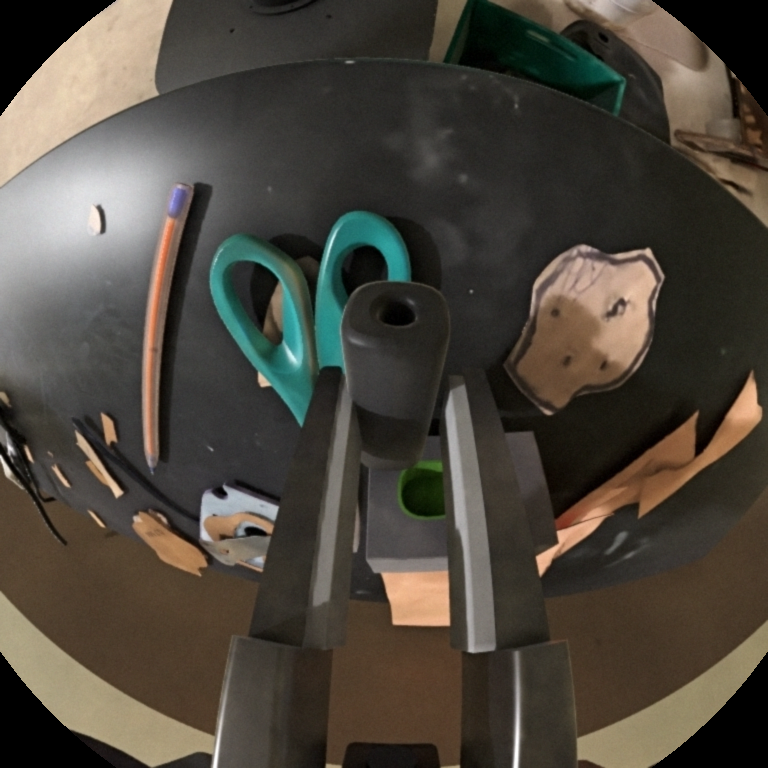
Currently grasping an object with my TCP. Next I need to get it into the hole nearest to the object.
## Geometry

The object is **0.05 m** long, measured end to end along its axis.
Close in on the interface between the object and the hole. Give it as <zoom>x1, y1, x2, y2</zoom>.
<zoom>200, 180, 630, 610</zoom>
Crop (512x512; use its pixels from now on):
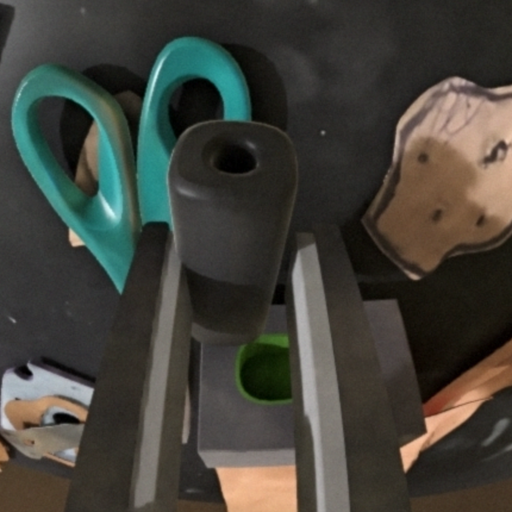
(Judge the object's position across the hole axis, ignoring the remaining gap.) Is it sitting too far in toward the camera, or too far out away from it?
Too far out away from it
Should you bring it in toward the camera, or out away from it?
In toward the camera
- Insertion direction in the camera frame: [0.05, 0.65, 0.76]
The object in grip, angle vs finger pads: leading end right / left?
Left
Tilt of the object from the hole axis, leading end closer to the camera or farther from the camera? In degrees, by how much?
Farther, 5°
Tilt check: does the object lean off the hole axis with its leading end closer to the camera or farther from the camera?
Farther
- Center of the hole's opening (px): (277,367)
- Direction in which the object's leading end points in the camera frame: [-0.02, 0.57, 0.82]
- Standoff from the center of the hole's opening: 16.9 mm
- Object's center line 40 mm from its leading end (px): (235,198)
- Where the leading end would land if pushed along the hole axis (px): (228,344)
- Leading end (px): (226,313)
